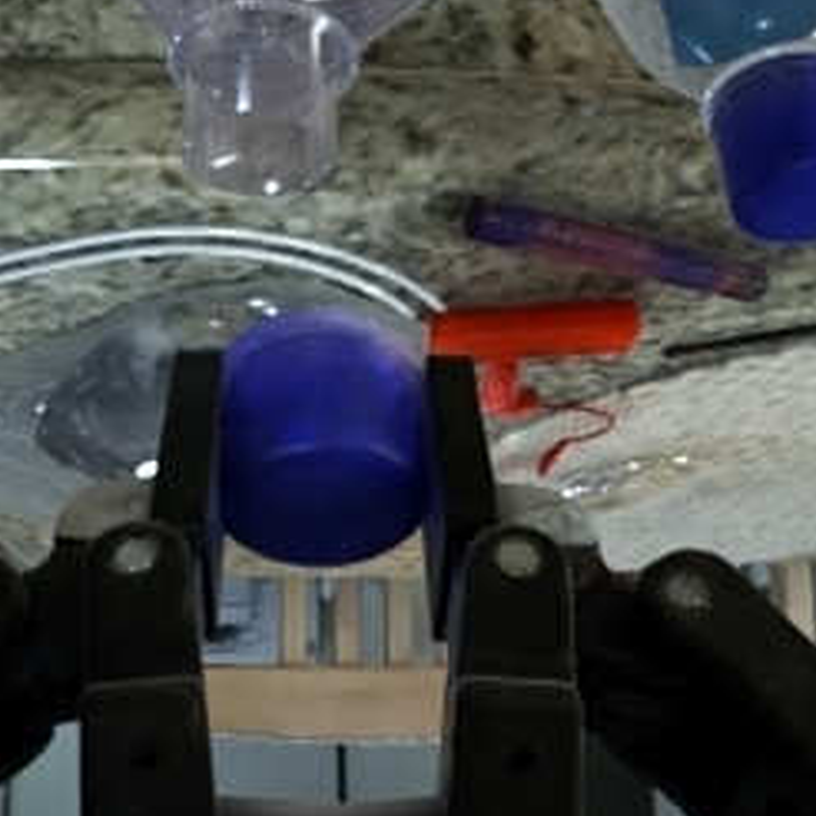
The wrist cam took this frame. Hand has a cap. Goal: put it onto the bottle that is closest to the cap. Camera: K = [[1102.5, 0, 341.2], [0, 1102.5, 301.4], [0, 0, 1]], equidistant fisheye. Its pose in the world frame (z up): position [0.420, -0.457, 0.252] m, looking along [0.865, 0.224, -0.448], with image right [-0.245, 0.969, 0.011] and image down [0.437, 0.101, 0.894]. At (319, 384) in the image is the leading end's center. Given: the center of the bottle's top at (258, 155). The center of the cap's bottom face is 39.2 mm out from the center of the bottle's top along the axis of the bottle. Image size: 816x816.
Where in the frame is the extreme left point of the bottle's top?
(180, 154)
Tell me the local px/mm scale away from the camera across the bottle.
3.5
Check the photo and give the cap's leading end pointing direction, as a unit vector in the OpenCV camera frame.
[-0.02, -0.67, 0.74]
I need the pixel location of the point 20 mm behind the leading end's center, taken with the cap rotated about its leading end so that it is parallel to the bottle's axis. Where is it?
(319, 517)
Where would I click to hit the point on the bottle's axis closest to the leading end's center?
(252, 380)
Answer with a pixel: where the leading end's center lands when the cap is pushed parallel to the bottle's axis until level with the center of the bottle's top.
(319, 160)
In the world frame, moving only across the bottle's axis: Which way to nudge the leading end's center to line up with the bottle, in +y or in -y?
-y
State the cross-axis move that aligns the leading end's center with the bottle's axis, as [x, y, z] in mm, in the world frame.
[0.8, -9.8, 0.0]
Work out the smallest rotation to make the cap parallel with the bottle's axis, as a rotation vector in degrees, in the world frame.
[-5, 20, 0]
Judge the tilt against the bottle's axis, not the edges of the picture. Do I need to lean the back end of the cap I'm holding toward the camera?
No.
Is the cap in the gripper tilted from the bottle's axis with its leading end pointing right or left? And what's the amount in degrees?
Right, 1°
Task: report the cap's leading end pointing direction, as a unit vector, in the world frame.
[0.35, 0.08, -0.93]
